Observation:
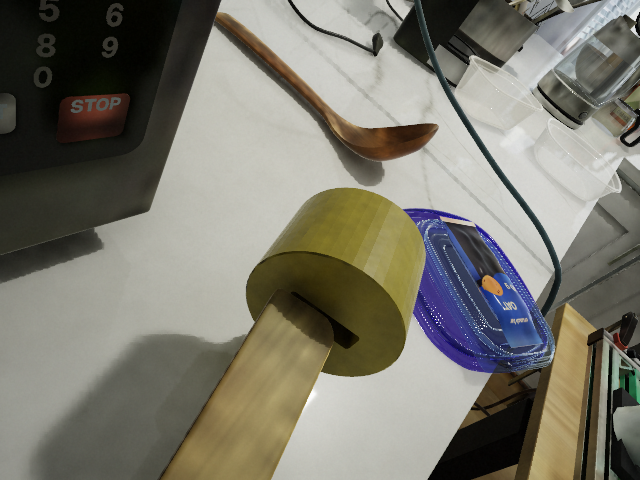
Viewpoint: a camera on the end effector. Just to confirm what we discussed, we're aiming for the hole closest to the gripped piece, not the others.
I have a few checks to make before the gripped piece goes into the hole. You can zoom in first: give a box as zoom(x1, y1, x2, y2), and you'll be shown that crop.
zoom(80, 100, 460, 480)
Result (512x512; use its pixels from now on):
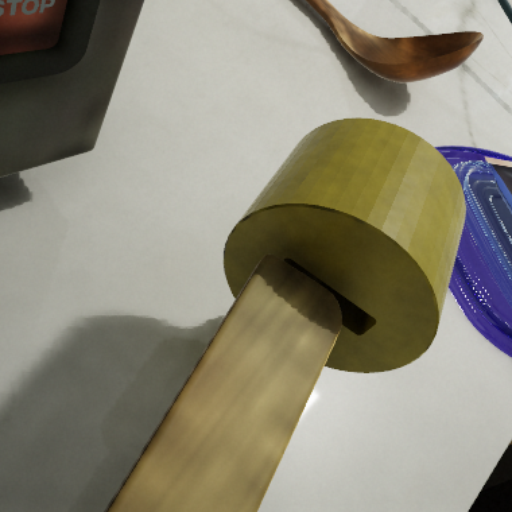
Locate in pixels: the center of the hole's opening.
[324, 297]
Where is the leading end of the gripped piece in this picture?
[308, 282]
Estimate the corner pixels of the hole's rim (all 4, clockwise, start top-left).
[286, 255], [379, 321], [359, 336], [271, 274]
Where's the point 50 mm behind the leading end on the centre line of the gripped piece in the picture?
[223, 431]
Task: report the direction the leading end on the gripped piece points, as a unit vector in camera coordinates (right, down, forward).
[0.34, -0.51, 0.79]
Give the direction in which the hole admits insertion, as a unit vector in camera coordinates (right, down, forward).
[0.34, -0.56, 0.76]
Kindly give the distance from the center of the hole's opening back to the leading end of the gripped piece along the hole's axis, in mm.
2.7 mm
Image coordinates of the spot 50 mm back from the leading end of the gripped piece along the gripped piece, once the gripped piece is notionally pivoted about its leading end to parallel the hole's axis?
[224, 438]
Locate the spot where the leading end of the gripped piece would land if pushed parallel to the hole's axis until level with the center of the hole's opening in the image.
[311, 275]
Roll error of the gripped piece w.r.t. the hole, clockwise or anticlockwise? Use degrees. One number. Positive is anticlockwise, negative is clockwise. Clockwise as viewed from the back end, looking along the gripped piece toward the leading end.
-1
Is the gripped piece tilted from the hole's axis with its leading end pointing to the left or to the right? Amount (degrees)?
right, 1°
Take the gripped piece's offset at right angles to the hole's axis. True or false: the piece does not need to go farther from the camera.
False
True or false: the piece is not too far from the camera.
True
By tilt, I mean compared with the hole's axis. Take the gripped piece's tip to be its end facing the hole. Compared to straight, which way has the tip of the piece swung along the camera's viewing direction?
Away from the camera
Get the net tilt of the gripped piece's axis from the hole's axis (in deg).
3°
